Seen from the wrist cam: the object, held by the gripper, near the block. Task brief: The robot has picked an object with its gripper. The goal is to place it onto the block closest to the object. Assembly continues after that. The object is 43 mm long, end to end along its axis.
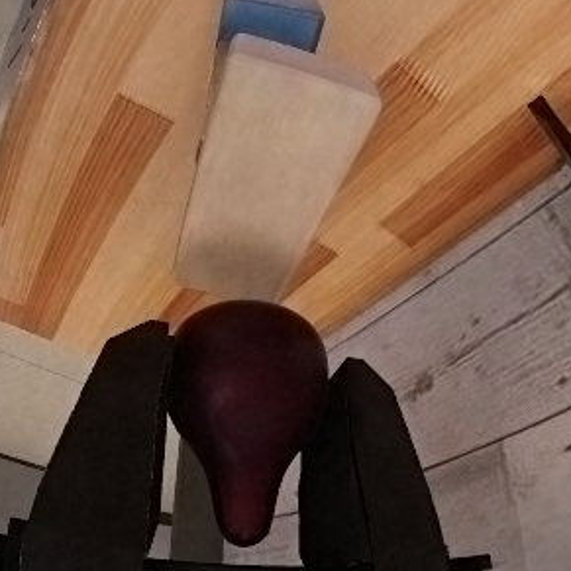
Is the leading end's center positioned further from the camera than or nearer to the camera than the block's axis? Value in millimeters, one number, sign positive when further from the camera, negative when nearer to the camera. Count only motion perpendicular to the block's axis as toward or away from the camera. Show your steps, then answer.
Leading end at x=247, y=333, block at x=259, y=207
Gap along the axis ≈ 19.5 mm
Pushed straight on, it lands at x=250, y=265
Its miss has a component of 58.3 px further from the camera
Scale that way ≈ 3.31 px/mm
Offset = 58.3 / 3.31 = 17.6 mm
So: 17.6
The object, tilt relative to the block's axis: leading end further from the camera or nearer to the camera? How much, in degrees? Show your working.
If it were straight, the object would be seen about 54° from end-on
It's seen about 55° from end-on
Its back end leans 55 - 54 = 1° further from the camera, so its leading end points nearer to the camera
So: 1° nearer
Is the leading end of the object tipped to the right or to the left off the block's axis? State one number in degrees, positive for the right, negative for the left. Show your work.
Leading end at x=247, y=333
30 mm back along its center line: x=244, y=472
If it were straight, that would be at x=241, y=471
The difference has a component of 2.7 px to the right
At about 5.67 px/mm, that's 2.7 / 5.67 = 0.5 mm
Its back end leans asin(0.5 / 30) = 1° that way, so its leading end points to the left
So: -1
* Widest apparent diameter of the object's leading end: 126 px
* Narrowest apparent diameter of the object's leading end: 72 px
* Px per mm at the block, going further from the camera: 3.7
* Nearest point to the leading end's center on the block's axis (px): x=256, y=276
